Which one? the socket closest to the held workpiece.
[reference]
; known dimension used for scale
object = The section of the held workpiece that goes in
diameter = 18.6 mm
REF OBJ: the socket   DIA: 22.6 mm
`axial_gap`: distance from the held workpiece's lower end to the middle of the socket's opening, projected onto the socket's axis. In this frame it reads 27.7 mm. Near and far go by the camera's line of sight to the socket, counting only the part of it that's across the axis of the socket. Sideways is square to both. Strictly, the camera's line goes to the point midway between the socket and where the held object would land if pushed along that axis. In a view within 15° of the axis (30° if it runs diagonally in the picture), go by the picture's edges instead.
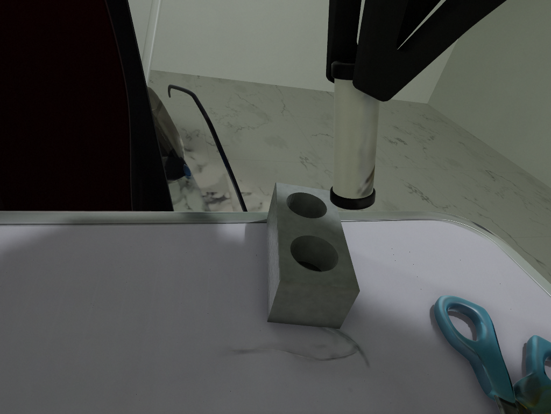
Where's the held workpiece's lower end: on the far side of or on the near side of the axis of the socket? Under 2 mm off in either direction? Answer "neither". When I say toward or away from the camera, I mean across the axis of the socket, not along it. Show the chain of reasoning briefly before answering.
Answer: Leading end at (352,199), socket at (314,252)
Gap along the axis ≈ 27.7 mm
Pushed straight in, it lands at (332,246)
Its miss has a component of 12.1 px to the far side
Scale that way ≈ 1.41 px/mm
Offset = 12.1 / 1.41 = 8.6 mm
Answer: far side
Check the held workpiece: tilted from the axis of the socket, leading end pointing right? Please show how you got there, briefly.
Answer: Leading end at (352,199)
30 mm back along its center line: (356,129)
If it were straight, that would be at (378,134)
The difference has a component of 23.2 px left
At about 2.72 px/mm, that's 23.2 / 2.72 = 8.5 mm
Its tail end leans asin(8.5 / 30) = 16° that way, so its leading end points right
Answer: yes
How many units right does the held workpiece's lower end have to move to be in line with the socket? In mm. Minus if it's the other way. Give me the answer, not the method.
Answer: -6.8
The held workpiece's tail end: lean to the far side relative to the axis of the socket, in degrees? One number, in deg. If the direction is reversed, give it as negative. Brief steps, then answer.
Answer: If it were straight, the held workpiece would be seen about 59° from end-on
It's seen about 62° from end-on
Its tail end leans 62 - 59 = 3° to the far side, so its leading end points to the near side
Answer: 3
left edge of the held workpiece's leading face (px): (330,197)
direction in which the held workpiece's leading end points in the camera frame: [0.06, 0.87, 0.49]
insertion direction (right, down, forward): [-0.20, 0.78, 0.59]
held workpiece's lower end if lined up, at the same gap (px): (332,204)
